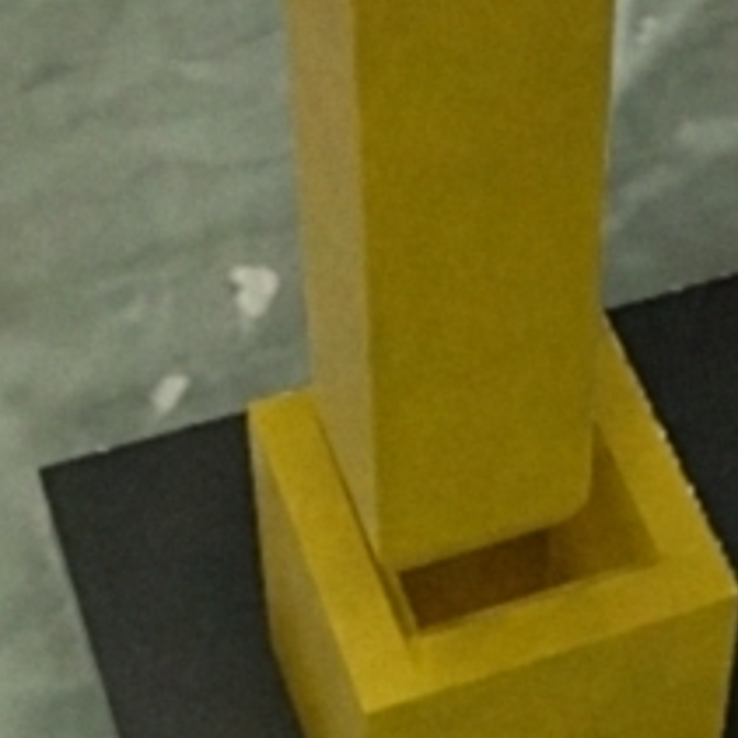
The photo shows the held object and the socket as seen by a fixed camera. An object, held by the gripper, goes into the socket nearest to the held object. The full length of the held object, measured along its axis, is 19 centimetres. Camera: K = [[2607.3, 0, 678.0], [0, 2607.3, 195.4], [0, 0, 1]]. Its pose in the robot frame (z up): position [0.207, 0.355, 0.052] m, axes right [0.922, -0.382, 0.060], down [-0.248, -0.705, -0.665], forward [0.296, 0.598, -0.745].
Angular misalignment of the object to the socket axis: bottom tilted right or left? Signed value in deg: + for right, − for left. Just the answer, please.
0

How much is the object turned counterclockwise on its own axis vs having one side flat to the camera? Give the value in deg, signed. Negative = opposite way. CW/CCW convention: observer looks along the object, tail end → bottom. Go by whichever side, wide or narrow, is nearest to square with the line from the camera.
+19

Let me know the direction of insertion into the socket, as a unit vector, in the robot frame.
[0.00, 0.00, -1.00]

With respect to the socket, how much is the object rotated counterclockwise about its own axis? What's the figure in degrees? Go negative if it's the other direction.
0

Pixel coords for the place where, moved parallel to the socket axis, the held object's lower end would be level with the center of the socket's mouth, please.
(450, 514)

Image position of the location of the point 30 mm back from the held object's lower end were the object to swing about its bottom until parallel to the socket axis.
(446, 167)

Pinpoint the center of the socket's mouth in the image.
(489, 494)

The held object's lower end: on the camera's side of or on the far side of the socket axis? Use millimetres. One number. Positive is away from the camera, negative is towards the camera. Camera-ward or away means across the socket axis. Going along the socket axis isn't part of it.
-1.5

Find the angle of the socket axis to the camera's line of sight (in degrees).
35°

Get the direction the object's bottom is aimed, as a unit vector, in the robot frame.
[0.00, -0.01, -1.00]

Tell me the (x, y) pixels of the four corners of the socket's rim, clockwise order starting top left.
(329, 433), (562, 366), (653, 557), (409, 634)

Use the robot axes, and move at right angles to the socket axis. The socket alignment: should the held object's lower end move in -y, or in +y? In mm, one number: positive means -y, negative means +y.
-0.6

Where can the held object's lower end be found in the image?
(449, 476)
